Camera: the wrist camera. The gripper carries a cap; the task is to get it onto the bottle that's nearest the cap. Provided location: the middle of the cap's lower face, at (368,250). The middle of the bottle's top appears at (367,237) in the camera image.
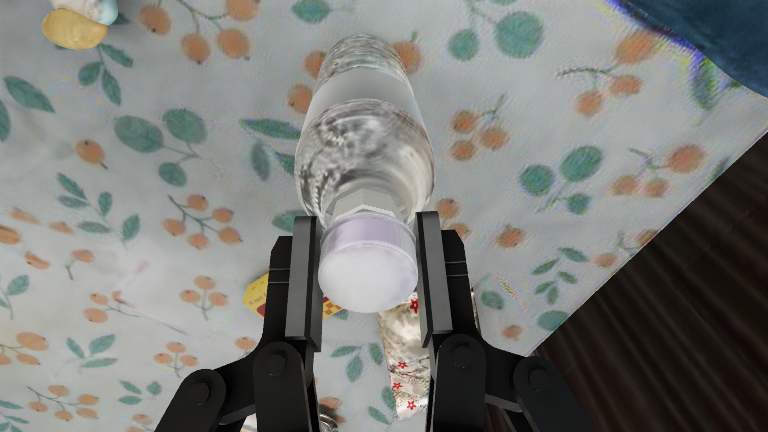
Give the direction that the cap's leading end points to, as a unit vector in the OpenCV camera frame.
[-0.03, -0.60, 0.80]

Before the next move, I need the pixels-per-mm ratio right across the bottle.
3.0

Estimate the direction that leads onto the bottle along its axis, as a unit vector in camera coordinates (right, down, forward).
[-0.05, -0.53, 0.84]

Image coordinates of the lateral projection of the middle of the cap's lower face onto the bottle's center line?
(367,250)

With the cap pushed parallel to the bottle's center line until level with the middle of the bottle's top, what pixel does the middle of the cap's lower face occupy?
(368,237)

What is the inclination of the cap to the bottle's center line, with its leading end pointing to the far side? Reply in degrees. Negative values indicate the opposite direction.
-5

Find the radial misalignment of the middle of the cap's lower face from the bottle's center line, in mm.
0.4
